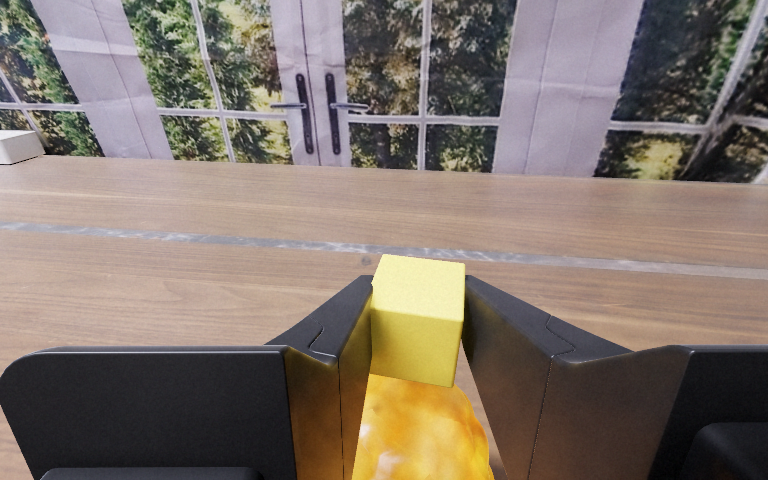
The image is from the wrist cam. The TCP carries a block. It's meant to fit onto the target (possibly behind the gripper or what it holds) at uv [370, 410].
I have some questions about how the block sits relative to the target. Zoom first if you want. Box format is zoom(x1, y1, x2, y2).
zoom(290, 230, 520, 460)
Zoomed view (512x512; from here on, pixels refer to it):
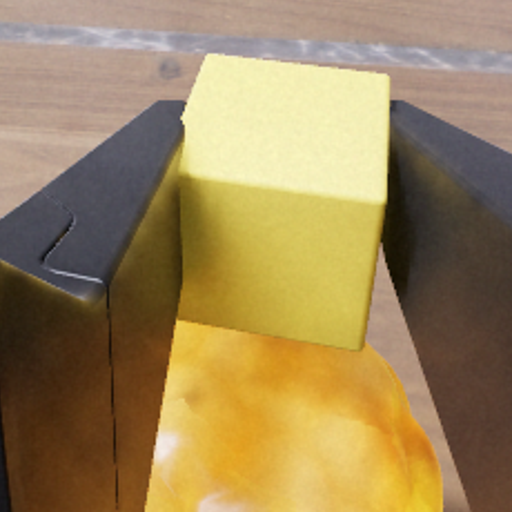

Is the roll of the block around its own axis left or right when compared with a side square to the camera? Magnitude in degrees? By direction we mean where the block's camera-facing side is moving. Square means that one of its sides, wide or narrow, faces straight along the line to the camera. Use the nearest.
left, 5 degrees

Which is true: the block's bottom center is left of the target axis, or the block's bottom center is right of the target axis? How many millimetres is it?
right, 12.6 mm

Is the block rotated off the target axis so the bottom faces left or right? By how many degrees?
left, 1 degree

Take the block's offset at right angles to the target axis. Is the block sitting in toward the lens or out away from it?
out

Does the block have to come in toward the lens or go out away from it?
in

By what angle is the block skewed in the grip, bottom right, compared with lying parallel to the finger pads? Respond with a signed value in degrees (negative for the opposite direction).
0

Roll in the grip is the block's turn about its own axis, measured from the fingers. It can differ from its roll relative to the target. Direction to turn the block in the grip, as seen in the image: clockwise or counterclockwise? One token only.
counterclockwise

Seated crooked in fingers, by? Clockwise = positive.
+12°
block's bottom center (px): (275, 263)
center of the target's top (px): (179, 402)
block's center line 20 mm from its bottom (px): (283, 146)
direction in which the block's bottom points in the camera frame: [-0.01, 0.86, 0.50]
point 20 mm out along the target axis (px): (174, 292)
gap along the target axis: 11.3 mm
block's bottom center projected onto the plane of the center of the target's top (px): (273, 320)
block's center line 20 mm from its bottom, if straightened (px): (280, 145)
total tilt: 1 degree
